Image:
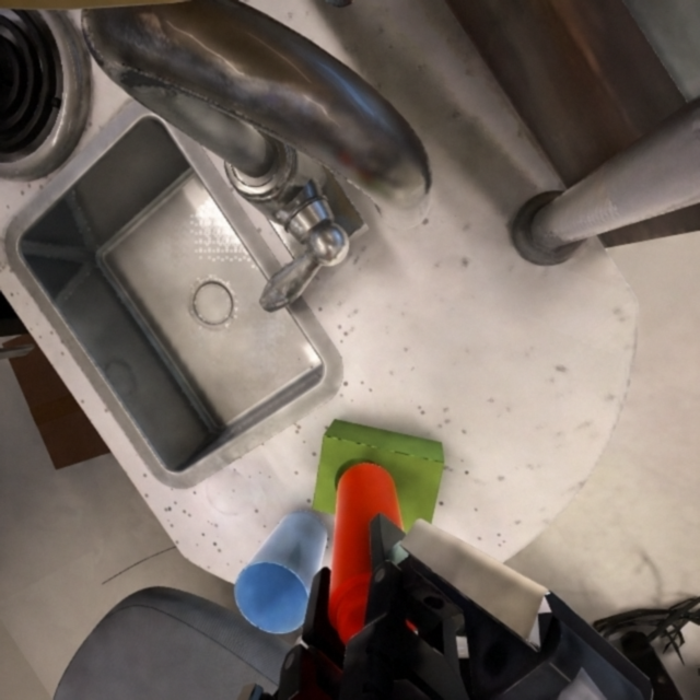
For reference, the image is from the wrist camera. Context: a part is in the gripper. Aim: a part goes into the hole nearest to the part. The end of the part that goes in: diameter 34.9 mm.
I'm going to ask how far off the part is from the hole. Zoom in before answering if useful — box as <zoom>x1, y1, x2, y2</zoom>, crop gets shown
<zoom>300, 410, 440, 550</zoom>
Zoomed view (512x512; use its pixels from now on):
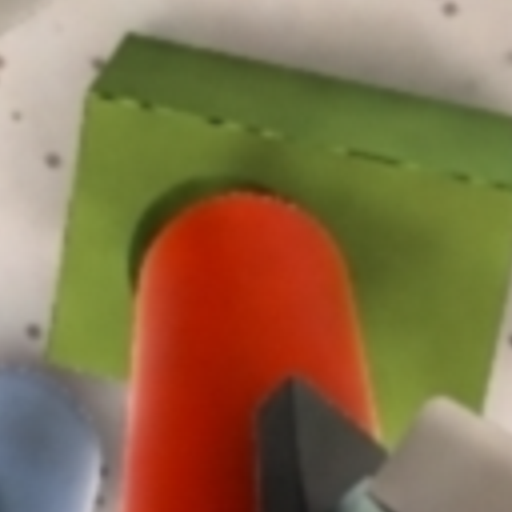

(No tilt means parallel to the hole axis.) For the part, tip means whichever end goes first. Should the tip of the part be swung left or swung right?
It should be swung right.

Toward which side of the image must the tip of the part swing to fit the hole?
Right

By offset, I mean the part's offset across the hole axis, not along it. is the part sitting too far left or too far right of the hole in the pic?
too far right

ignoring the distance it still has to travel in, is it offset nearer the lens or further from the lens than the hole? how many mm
nearer the lens, 7 mm

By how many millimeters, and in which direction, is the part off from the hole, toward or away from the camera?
7 mm toward the camera

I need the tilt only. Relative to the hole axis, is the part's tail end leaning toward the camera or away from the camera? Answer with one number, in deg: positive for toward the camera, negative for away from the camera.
3.7

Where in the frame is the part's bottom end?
(243, 289)

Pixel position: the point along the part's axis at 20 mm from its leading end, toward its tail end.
(248, 355)

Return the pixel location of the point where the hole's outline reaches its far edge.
(199, 361)

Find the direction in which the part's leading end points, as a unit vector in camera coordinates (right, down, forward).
[0.00, -0.13, 0.99]

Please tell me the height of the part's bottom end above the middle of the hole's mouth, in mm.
17 mm

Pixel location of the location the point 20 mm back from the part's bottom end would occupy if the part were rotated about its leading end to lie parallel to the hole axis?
(224, 356)

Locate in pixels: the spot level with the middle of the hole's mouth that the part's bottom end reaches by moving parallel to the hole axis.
(256, 243)

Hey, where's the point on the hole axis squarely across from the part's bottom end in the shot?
(210, 321)
